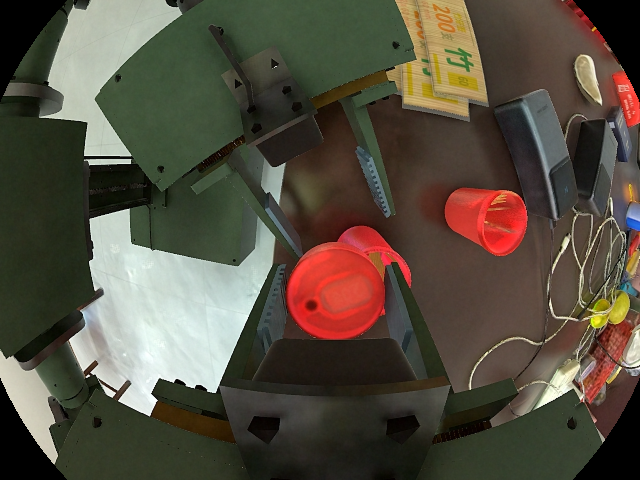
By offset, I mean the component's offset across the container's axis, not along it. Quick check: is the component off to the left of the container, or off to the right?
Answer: It's off to the left.
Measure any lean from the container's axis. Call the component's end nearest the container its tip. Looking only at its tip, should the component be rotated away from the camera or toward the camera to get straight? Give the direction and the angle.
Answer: Toward the camera, 9°
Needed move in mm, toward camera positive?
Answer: -11.4 mm
